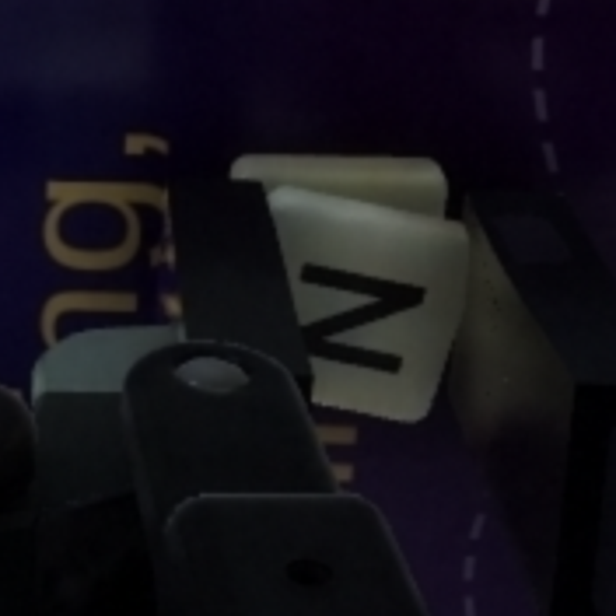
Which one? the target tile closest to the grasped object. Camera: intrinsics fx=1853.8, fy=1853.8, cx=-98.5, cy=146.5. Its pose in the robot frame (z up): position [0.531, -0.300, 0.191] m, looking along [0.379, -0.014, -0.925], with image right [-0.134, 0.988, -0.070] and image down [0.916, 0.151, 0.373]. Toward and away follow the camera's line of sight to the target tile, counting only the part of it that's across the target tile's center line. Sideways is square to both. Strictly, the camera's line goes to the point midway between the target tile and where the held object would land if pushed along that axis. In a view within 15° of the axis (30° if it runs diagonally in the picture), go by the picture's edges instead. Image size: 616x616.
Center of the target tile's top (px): (334, 269)
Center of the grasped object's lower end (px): (345, 295)
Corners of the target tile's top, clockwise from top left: (234, 170), (452, 173), (431, 364), (222, 359)
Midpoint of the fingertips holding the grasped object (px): (350, 287)
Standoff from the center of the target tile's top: 1 mm
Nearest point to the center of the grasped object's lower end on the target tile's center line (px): (336, 273)
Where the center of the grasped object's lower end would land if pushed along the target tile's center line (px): (343, 291)
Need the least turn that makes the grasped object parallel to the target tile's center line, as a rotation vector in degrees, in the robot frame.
[-1, -1, 0]
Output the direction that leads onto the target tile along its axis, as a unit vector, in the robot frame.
[0.00, 0.00, -1.00]
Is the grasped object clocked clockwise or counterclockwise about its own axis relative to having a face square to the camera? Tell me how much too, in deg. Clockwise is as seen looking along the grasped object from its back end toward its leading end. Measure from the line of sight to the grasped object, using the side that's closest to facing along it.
Clockwise, 30 deg
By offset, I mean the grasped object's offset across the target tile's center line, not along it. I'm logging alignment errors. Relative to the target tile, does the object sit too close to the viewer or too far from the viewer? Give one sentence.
It sits too far from the viewer.
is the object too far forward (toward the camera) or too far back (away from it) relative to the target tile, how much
too far back, 2 mm
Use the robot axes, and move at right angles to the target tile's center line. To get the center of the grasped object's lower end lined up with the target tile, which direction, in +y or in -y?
-y
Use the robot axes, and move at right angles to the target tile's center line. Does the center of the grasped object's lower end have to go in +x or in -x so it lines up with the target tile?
-x
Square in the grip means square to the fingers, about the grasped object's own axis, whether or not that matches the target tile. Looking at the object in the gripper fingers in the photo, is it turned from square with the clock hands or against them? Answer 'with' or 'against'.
with
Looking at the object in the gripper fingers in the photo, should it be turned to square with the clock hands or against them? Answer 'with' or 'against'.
against
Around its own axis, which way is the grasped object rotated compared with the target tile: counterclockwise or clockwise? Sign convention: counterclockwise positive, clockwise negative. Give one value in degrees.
-11
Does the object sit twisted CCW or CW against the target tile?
It sits twisted 11° CW.
